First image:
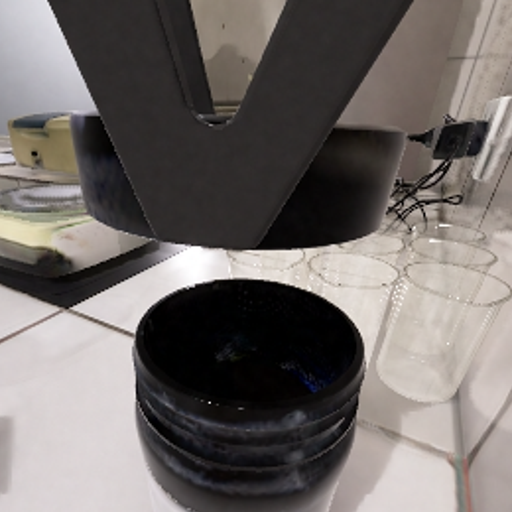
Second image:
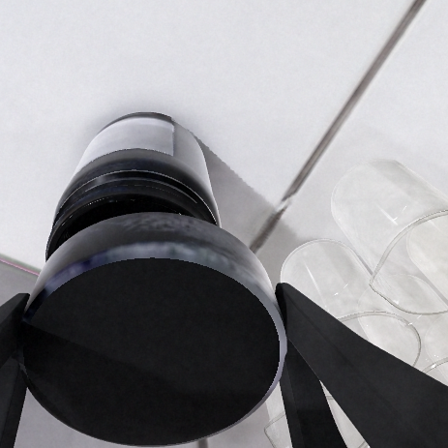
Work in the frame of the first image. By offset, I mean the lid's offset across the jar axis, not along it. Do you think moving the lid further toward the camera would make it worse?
No
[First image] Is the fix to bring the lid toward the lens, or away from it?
Toward the lens, 7.7 mm.
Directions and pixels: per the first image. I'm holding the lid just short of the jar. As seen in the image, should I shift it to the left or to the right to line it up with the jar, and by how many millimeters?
To the right, 4.7 mm
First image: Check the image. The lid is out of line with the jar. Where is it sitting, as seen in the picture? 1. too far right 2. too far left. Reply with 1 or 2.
2
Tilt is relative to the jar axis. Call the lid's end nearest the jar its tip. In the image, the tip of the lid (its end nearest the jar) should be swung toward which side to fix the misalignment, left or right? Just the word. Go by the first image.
right
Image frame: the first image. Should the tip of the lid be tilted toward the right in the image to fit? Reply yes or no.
yes
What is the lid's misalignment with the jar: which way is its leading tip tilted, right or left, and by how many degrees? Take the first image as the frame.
Left, 2 degrees
